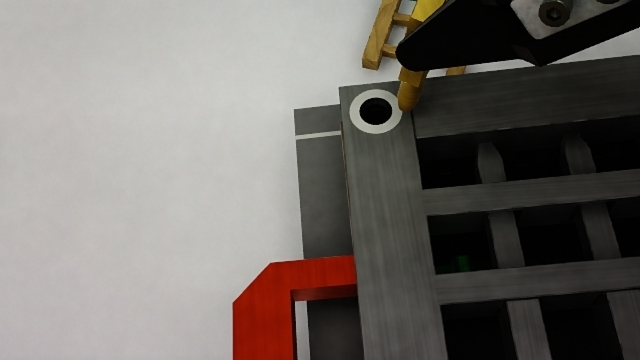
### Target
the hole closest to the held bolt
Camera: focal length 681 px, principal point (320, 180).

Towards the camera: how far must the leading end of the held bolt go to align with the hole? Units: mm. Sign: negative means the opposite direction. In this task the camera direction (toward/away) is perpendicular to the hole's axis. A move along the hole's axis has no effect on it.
-1.3
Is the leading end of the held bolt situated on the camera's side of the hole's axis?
Yes
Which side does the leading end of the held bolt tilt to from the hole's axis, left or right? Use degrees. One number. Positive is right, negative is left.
-12
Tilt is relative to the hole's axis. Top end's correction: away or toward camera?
toward
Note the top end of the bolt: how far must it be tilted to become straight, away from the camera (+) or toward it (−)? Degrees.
-13°
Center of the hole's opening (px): (375, 111)
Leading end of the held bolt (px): (404, 108)
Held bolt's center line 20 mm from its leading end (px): (422, 52)
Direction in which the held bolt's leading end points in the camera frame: [-0.13, 0.63, 0.76]
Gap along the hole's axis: 3.4 mm
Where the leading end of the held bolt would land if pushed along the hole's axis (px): (404, 114)
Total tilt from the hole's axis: 17°
